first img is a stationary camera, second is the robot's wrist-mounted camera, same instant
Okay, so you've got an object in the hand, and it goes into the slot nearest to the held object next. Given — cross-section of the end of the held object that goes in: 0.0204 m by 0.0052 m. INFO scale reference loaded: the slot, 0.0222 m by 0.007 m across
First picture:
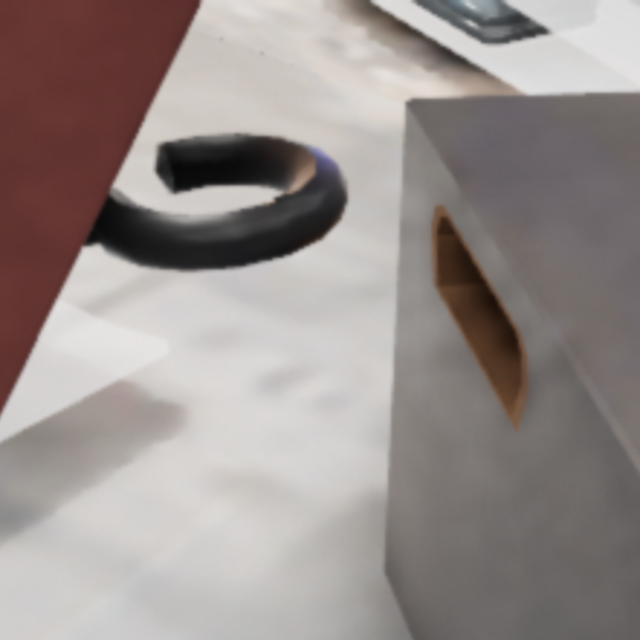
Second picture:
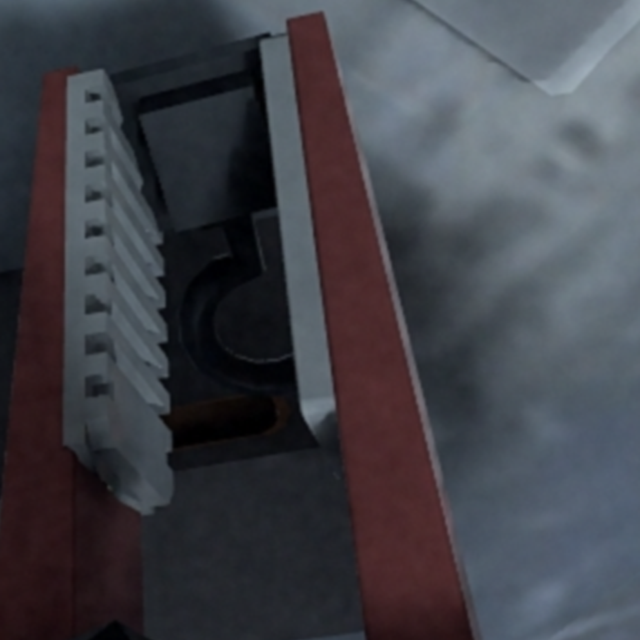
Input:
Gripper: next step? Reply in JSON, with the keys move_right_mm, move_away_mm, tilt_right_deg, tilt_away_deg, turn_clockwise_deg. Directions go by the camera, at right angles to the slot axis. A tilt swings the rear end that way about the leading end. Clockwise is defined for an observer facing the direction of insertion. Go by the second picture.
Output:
{"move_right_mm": -11.9, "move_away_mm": 7.9, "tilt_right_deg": -2, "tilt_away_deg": -6, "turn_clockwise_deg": 5}
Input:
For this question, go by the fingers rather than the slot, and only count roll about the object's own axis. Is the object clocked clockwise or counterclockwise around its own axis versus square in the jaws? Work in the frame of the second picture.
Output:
Counterclockwise
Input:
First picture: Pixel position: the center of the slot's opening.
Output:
(476, 310)
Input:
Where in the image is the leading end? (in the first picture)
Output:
(346, 179)
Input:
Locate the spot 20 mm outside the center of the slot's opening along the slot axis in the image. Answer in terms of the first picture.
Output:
(210, 331)
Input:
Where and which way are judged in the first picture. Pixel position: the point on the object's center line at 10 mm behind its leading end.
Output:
(218, 199)
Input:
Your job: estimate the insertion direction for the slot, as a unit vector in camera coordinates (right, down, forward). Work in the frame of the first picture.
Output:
[0.91, -0.13, 0.40]
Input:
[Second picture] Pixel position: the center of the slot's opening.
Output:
(193, 424)
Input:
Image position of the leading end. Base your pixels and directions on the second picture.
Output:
(285, 392)
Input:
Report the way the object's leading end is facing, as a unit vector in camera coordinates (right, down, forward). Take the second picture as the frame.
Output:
[0.27, 0.89, 0.36]
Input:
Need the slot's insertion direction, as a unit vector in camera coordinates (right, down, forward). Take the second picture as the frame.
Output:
[0.29, 0.84, 0.46]
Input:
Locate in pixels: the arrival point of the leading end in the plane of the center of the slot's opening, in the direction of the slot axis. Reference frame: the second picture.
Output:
(299, 433)
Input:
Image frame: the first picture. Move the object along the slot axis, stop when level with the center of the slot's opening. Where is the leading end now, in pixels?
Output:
(430, 175)
